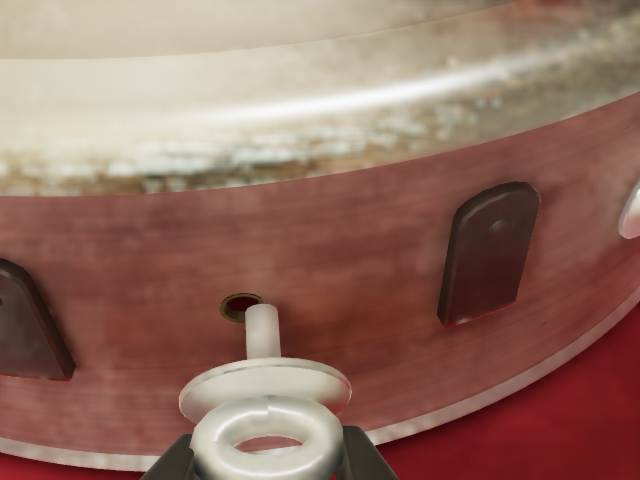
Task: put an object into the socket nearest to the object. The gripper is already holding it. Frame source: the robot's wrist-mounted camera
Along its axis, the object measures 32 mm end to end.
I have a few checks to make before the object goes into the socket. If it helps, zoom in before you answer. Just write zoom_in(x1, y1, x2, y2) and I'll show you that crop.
zoom_in(190, 230, 440, 480)
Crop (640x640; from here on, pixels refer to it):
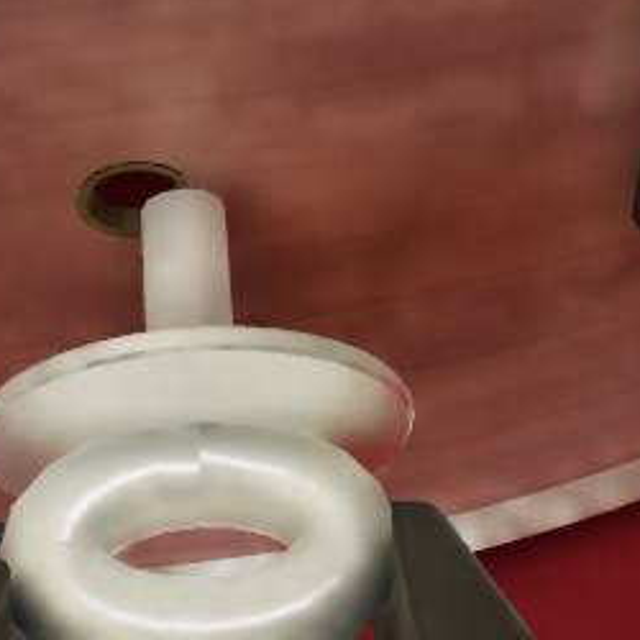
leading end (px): [183, 209]
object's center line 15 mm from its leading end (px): [194, 419]
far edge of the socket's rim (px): [138, 231]
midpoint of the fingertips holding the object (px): [204, 587]
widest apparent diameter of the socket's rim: 93 px
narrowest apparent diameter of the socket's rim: 57 px
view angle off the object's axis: 60.2°
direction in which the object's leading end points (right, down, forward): [-0.10, -0.81, 0.58]
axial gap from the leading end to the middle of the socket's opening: 0.6 mm
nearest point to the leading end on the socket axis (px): [136, 209]
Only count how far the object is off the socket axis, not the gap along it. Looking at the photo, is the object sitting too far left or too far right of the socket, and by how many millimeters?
Too far right, 3.1 mm
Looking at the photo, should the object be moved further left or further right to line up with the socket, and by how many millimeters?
Further left, 3.1 mm
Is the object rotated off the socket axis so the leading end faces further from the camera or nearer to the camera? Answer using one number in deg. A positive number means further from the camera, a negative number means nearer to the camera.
-7.9
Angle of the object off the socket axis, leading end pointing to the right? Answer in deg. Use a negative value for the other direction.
+1.0
